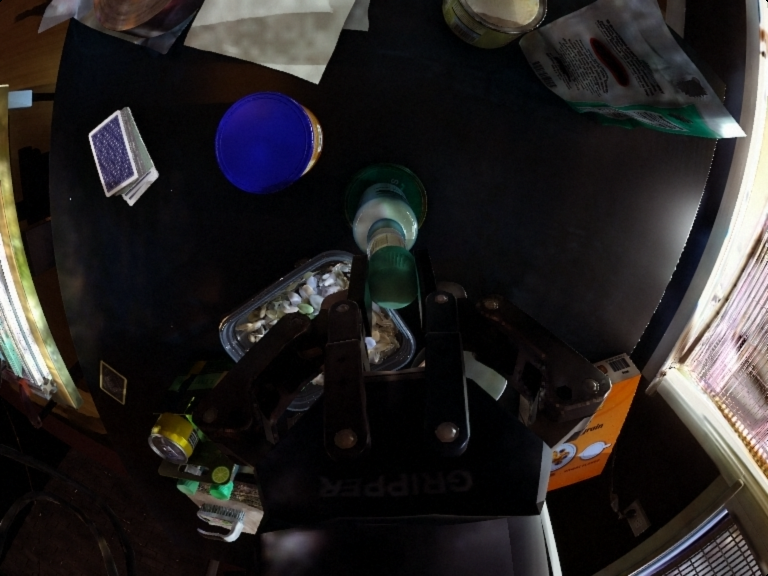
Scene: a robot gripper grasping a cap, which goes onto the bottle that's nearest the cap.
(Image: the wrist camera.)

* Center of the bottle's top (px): x=388, y=261
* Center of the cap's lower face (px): x=392, y=266
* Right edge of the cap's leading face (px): x=415, y=264
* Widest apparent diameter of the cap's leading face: 48 px
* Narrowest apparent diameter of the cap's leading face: 40 px
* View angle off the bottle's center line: 21°
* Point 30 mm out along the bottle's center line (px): x=390, y=284
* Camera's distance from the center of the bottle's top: 18.0 cm
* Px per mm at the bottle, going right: 1.8
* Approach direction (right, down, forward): [-0.02, -0.43, 0.90]
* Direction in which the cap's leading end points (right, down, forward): [0.00, -0.58, 0.81]
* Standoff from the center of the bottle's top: 7.4 mm
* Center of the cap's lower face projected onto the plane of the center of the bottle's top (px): x=391, y=261
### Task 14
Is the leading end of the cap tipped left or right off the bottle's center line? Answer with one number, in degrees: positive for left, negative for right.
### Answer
-2
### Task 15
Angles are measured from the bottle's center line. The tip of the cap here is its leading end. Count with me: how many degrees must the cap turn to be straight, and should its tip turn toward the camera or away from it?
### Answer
10 degrees, away from the camera.
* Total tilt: 10°
